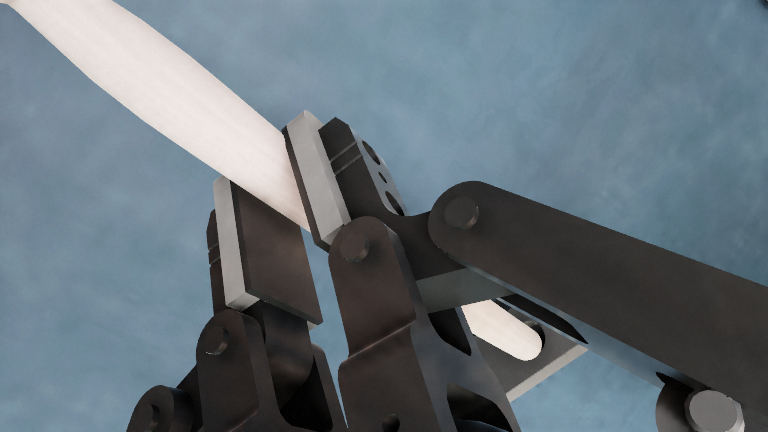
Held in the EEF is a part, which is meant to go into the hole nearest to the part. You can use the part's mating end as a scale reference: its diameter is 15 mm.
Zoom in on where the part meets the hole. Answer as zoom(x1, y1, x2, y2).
zoom(460, 270, 590, 400)
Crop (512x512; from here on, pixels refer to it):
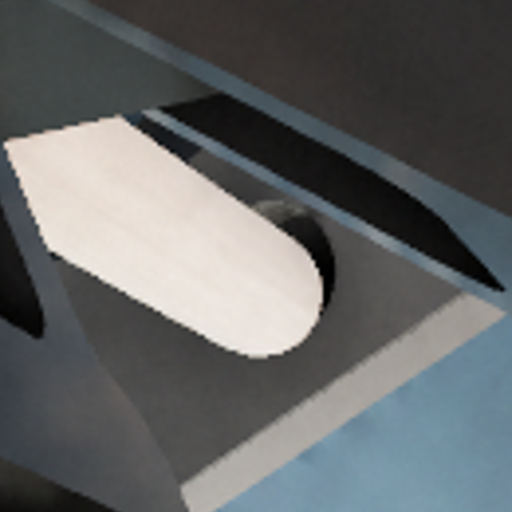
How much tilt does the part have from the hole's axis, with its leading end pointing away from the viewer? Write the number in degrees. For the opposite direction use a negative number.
4.8
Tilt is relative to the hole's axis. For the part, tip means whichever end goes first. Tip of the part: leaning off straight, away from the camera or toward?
Away
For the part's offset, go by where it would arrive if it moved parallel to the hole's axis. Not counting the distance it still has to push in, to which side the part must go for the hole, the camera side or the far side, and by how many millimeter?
To the far side, 1 mm.
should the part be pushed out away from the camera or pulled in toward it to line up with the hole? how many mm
pushed out away from the camera, 1 mm
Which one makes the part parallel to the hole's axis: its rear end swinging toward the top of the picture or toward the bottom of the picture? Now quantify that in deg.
9.6° down
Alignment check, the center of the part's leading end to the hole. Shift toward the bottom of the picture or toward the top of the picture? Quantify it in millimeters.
3 mm up
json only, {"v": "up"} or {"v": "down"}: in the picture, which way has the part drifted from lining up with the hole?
{"v": "down"}
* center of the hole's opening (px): (271, 269)
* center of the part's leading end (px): (266, 297)
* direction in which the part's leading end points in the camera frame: [0.54, 0.42, 0.73]
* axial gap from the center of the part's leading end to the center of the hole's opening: 2 mm
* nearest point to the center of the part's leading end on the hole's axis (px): (261, 267)
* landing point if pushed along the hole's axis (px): (276, 299)
